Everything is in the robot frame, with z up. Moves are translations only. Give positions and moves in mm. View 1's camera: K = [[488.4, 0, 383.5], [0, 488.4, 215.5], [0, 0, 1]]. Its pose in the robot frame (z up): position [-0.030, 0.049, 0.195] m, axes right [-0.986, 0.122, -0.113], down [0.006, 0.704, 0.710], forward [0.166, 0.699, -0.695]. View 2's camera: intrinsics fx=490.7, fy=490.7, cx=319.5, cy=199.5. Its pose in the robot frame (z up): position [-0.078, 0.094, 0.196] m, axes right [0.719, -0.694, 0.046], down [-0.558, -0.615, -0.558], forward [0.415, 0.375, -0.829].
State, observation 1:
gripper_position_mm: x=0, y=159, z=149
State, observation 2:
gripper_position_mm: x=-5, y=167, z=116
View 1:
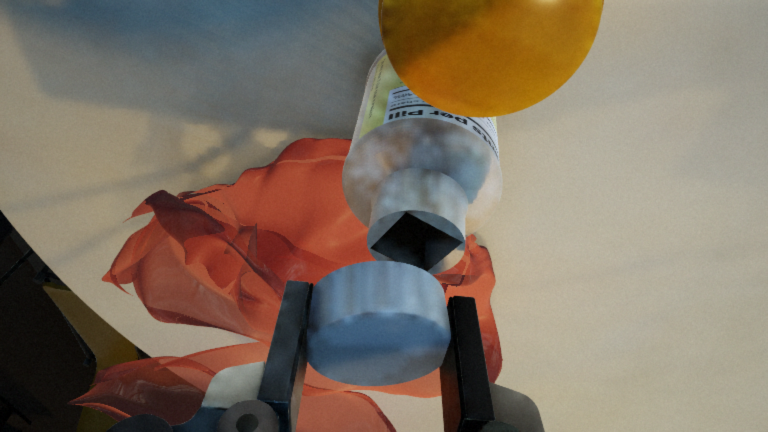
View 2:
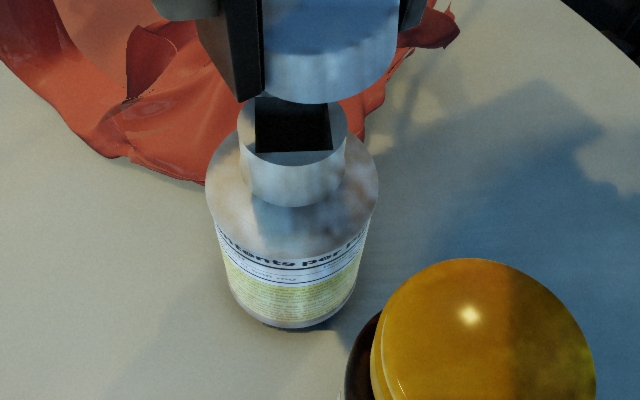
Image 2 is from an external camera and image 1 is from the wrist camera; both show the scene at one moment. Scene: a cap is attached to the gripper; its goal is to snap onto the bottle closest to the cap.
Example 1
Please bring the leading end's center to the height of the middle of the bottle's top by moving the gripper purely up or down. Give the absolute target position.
x=-5, y=167, z=94
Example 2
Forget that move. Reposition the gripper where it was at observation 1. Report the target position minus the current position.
x=5, y=-8, z=33
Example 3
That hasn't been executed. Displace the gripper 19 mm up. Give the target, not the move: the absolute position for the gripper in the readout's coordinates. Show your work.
Now at x=-5, y=167, z=116
Move by x=0, y=0, z=19
x: -5 + 0 = -5
y: 167 + 0 = 167
z: 116 + 19 = 135
Answer: x=-5, y=167, z=135
